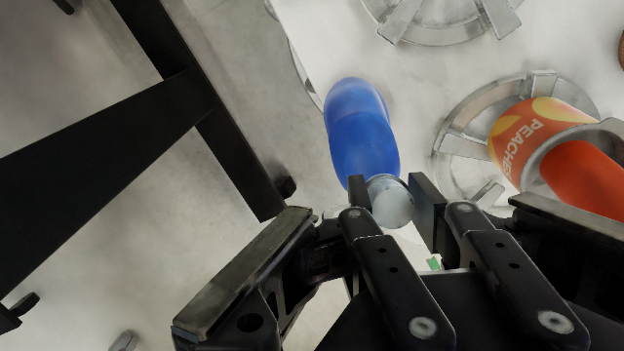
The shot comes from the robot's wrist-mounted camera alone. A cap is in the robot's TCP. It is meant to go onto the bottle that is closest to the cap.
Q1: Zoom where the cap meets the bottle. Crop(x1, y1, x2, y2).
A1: crop(320, 150, 450, 280)
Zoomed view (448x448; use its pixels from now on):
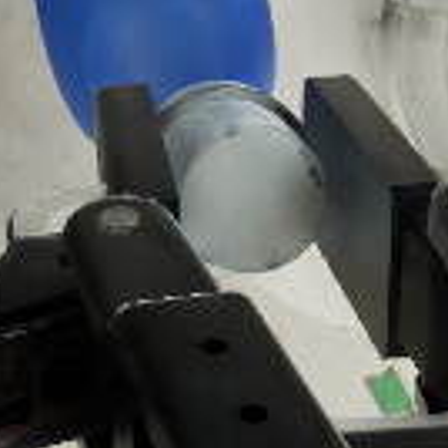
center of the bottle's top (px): [172, 94]
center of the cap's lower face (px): [216, 168]
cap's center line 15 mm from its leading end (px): [237, 186]
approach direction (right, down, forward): [0.05, -0.43, 0.90]
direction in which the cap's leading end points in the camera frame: [0.01, -0.10, 0.99]
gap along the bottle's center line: 24.2 mm
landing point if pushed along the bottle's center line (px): [197, 94]
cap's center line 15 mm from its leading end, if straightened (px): [231, 223]

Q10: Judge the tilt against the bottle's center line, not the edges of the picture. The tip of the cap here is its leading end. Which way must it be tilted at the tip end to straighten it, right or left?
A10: right

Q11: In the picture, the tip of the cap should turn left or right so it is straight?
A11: right

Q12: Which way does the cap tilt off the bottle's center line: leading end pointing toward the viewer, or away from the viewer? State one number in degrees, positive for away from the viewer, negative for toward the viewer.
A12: 19

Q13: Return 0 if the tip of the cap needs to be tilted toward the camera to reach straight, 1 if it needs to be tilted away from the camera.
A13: 0

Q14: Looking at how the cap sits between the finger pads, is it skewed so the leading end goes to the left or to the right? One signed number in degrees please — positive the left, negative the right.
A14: 1
